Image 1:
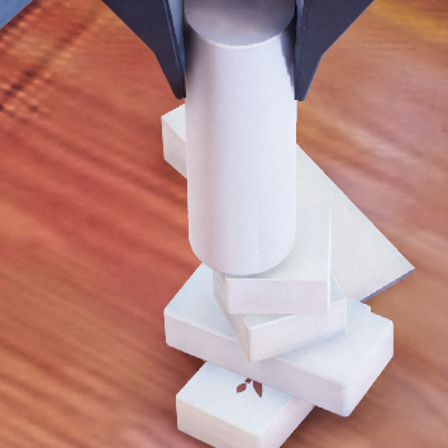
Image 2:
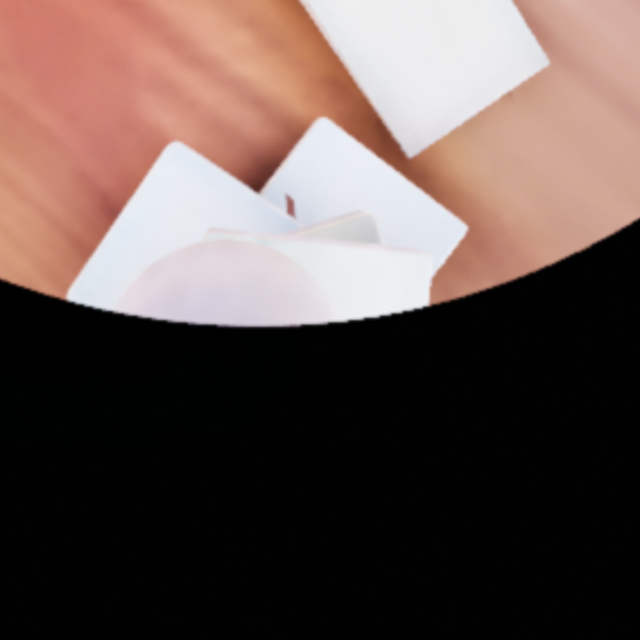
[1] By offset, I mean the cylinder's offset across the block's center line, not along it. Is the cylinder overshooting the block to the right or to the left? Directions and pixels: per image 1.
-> left
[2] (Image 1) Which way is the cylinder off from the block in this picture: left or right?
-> left
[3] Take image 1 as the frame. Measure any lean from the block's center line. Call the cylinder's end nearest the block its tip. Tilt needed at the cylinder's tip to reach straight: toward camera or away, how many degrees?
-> Toward, 3°
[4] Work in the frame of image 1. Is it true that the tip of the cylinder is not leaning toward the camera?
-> Yes
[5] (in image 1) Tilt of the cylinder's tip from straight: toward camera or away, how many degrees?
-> Away, 3°
